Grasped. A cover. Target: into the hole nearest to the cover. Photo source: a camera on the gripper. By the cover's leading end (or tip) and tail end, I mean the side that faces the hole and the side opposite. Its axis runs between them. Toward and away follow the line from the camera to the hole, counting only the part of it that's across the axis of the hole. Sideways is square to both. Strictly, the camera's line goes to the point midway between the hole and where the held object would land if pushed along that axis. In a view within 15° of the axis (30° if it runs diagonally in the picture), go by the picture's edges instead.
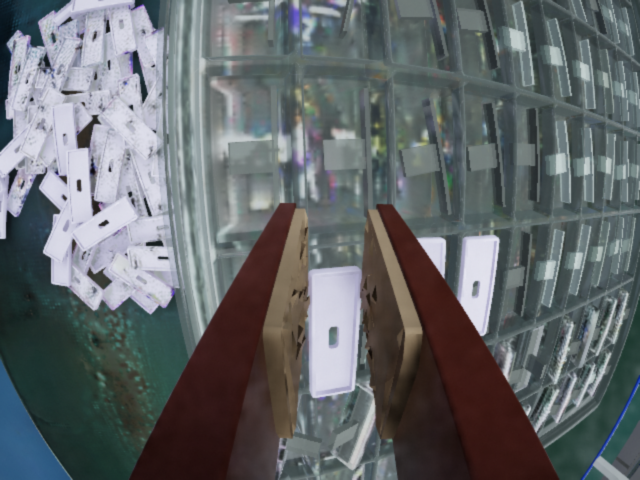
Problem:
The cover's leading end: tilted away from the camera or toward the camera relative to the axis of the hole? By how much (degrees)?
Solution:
1.2° toward
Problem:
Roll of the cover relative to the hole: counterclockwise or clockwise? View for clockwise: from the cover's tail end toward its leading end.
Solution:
Clockwise
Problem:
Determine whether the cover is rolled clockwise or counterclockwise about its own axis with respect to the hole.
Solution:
Clockwise
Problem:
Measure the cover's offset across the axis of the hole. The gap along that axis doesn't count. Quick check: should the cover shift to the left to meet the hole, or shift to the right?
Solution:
It should shift to the right.
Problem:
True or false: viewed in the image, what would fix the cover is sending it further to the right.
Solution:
True
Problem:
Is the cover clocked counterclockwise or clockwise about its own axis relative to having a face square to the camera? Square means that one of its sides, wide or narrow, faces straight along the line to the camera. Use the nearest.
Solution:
Clockwise
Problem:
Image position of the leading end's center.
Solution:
[331, 334]
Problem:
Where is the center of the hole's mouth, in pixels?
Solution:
[351, 319]
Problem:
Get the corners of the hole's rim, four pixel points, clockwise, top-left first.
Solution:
[309, 249], [389, 241], [383, 372], [315, 386]
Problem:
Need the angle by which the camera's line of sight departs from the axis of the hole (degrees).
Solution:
34.0
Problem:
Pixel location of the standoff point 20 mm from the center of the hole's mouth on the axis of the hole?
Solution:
[382, 359]
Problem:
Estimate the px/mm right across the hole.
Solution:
3.8
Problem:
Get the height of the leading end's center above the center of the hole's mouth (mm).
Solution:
5
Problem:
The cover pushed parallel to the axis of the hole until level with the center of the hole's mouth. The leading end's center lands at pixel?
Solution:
[326, 325]
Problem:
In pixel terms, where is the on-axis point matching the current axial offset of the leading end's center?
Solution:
[357, 327]
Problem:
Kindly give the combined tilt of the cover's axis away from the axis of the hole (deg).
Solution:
1.9
